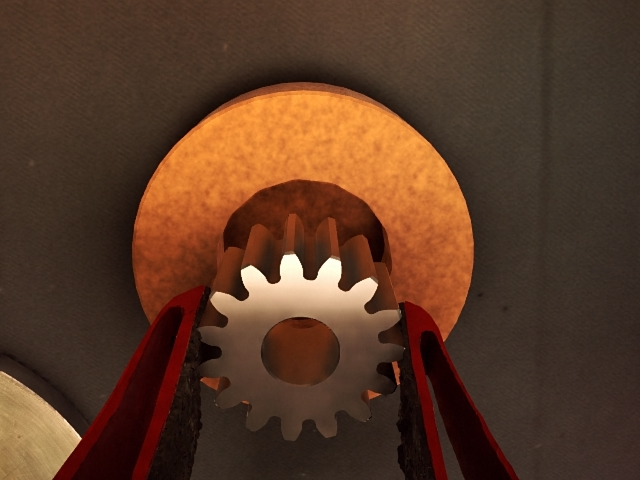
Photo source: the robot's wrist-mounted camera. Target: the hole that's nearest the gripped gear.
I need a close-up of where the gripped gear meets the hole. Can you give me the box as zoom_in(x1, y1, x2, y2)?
zoom_in(130, 130, 430, 430)
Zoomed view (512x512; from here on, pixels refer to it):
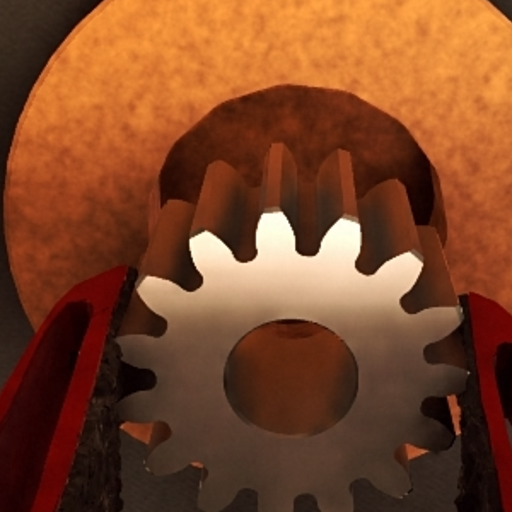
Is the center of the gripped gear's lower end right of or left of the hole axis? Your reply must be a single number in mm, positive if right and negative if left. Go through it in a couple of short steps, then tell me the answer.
Leading end at [293, 288], hole at [297, 231]
Gap along the axis ≈ 13.7 mm
Pushed straight in, it lands at [292, 252]
Its miss has a component of 5.2 px left
Scale that way ≈ 6.71 px/mm
Offset = 5.2 / 6.71 = 0.8 mm
=> -0.8
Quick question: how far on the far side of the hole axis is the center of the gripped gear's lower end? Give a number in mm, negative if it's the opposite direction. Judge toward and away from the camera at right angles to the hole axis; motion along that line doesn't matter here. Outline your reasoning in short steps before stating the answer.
Leading end at [293, 288], hole at [297, 231]
Gap along the axis ≈ 13.7 mm
Pushed straight in, it lands at [292, 252]
Its miss has a component of 20.9 px away from the camera
Scale that way ≈ 6.28 px/mm
Offset = 20.9 / 6.28 = 3.3 mm
=> +3.3
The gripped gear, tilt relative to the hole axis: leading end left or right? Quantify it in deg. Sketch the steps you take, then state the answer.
Leading end at [293, 288]
20 mm back along its center line: [291, 357]
If it were straight, that would be at [293, 354]
The difference has a component of 2.3 px left
At about 8.32 px/mm, that's 2.3 / 8.32 = 0.3 mm
Its rear end leans asin(0.3 / 20) = 1° that way, so its leading end points right
=> right, 1 deg
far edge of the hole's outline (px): [299, 366]
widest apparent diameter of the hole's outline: 300 px
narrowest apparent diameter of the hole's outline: 279 px
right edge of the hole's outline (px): [447, 228]
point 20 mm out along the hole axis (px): [298, 284]
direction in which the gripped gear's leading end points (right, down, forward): [-0.02, -0.33, 0.94]
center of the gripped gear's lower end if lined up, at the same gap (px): [298, 266]
